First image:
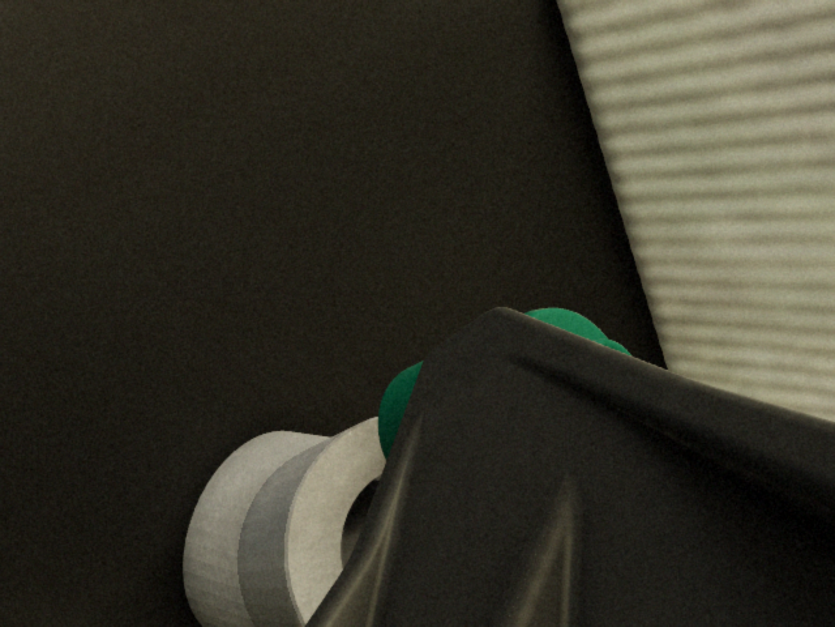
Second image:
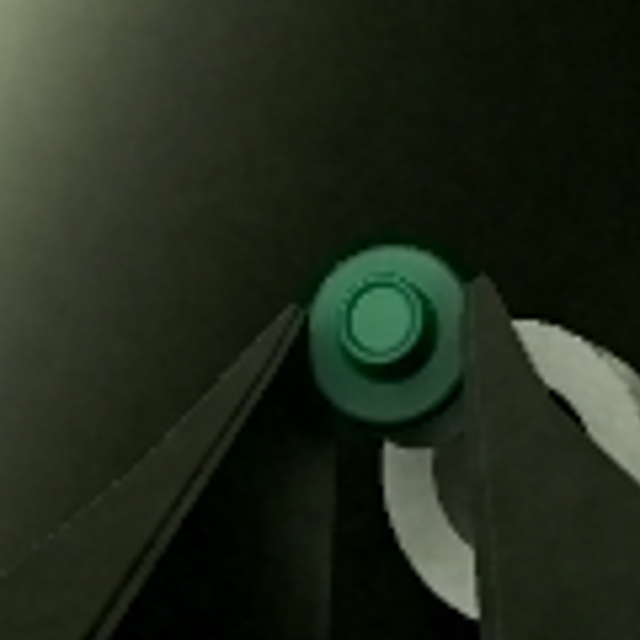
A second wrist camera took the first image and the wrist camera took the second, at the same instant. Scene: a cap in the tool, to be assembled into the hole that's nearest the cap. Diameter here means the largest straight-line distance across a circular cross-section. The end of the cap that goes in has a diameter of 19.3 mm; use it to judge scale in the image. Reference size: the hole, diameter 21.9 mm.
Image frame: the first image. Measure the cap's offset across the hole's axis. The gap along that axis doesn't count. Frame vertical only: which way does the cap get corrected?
Toward the bottom

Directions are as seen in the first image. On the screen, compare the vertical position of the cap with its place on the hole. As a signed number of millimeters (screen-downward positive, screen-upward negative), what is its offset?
-13.7 mm

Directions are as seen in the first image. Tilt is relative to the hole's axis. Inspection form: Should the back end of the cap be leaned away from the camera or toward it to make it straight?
The back end should be leaned 13° toward the camera.

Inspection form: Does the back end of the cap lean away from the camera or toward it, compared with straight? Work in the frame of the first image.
The back end leans 13° away from the camera.

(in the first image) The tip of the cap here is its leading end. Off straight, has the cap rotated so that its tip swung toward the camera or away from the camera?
Toward the camera
